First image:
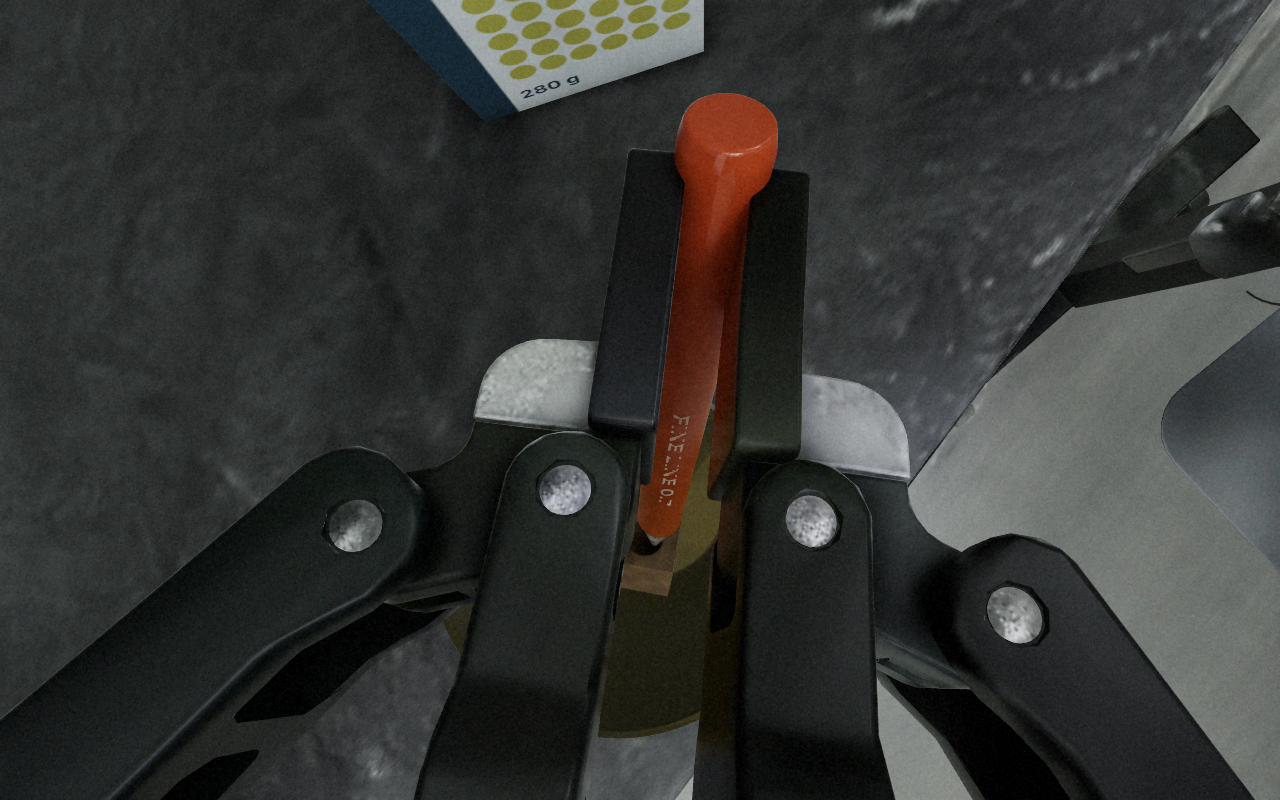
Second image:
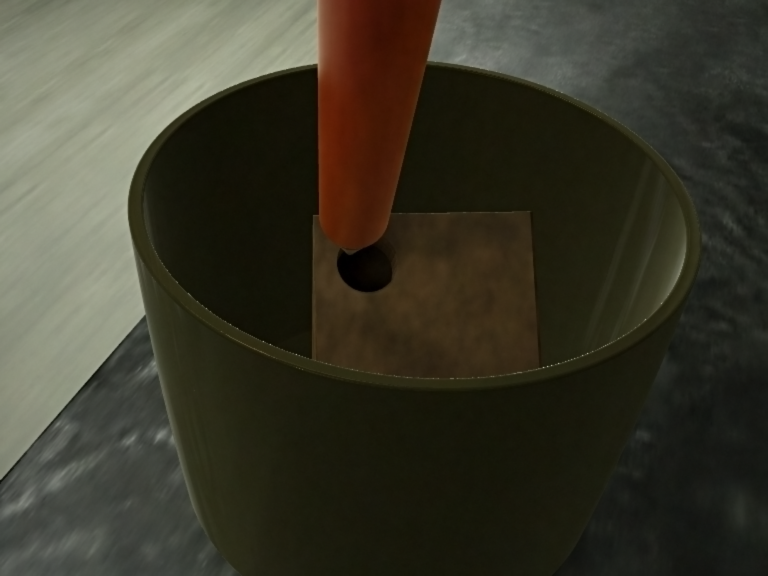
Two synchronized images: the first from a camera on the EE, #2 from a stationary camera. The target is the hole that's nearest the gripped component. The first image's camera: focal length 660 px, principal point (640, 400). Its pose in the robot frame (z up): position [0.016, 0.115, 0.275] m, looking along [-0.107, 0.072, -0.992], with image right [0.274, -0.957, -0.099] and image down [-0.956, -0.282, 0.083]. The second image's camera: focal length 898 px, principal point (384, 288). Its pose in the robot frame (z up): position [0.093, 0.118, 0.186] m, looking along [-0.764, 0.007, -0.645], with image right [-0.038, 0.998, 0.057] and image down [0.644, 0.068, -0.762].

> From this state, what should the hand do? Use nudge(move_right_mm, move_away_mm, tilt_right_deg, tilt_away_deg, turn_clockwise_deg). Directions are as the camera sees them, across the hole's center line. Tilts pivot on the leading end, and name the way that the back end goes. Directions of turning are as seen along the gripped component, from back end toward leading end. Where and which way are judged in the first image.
nudge(-3.4, 2.2, 0, 5, 0)
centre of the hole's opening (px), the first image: (644, 537)
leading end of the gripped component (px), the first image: (654, 543)
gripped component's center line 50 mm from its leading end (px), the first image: (666, 476)
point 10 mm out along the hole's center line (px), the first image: (645, 523)
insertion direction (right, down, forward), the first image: [-0.05, 0.58, 0.81]
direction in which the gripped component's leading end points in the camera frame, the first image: [-0.04, 0.51, 0.86]
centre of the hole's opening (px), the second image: (367, 262)
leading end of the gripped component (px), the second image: (349, 251)
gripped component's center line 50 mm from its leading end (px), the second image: (360, 157)
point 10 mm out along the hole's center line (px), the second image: (370, 252)
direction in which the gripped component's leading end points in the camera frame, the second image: [-0.07, 0.23, 0.97]
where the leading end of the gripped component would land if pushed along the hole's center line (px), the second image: (349, 252)
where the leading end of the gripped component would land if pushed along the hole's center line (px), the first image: (654, 545)
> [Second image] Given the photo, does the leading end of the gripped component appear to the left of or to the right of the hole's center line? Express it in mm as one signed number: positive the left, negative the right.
4
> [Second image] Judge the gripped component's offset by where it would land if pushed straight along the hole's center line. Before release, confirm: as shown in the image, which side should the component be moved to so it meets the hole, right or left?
Right
